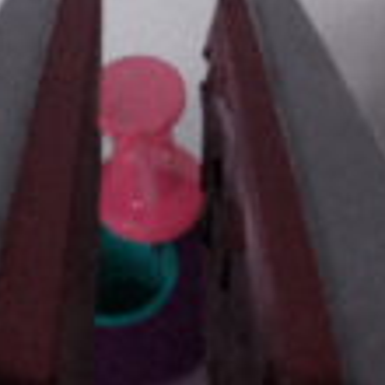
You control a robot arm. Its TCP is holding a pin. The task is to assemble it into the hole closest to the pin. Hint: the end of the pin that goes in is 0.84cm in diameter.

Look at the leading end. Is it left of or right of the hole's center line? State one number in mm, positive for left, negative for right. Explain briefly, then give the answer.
Leading end at (159, 263), hole at (113, 269)
Gap along the axis ≈ 1.3 mm
Pushed straight in, it lands at (160, 270)
Its miss has a component of 46.3 px right
Scale that way ≈ 11.23 px/mm
Offset = 46.3 / 11.23 = 4.1 mm
=> -4.1
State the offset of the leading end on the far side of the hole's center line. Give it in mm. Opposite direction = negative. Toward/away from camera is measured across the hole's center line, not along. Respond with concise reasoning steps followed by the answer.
Leading end at (159, 263), hole at (113, 269)
Gap along the axis ≈ 1.3 mm
Pushed straight in, it lands at (160, 270)
Its miss has a component of 7.3 px toward the camera
Scale that way ≈ 9.61 px/mm
Offset = 7.3 / 9.61 = 0.8 mm
=> -0.8
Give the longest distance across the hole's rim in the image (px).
107 px
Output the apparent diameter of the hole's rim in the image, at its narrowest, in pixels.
91 px
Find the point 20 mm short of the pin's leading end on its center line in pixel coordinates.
(139, 122)
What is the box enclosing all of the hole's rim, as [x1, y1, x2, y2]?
[60, 224, 167, 316]
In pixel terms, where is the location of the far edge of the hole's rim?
(108, 225)
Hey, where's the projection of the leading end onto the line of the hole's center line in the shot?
(112, 262)
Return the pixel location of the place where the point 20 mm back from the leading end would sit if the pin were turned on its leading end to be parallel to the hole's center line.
(145, 121)
